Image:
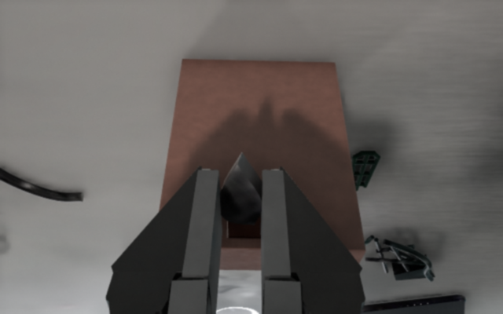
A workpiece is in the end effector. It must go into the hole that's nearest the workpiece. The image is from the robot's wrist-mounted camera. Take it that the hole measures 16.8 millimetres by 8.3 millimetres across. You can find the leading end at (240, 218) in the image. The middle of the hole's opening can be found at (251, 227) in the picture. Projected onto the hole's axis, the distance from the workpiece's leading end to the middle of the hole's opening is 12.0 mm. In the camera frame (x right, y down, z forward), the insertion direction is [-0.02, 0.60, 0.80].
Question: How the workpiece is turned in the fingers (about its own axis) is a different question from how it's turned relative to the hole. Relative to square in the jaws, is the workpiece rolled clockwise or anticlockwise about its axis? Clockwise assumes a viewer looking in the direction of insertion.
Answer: clockwise
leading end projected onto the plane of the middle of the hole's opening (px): (240, 235)
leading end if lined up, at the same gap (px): (252, 210)
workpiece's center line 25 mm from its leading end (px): (242, 159)
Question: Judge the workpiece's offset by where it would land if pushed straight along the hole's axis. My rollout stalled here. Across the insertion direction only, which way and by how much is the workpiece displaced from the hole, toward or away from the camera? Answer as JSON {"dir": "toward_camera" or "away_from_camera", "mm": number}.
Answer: {"dir": "toward_camera", "mm": 3}
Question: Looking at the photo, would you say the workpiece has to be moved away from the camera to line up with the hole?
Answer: Yes
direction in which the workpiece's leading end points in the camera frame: [-0.03, 0.76, 0.65]
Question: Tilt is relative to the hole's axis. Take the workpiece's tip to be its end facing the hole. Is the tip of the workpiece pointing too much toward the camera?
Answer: Yes
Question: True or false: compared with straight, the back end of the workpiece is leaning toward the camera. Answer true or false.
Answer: false
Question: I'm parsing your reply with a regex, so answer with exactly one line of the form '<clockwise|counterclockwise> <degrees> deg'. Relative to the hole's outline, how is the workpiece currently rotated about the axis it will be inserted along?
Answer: clockwise 12 deg
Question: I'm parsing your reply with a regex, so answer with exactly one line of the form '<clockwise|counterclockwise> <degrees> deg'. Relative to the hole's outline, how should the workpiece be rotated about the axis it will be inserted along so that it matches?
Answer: counterclockwise 12 deg
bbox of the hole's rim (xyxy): [226, 216, 275, 238]
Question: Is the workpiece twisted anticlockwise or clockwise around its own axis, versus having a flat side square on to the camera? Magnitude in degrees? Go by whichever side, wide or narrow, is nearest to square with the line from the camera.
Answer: clockwise, 12°
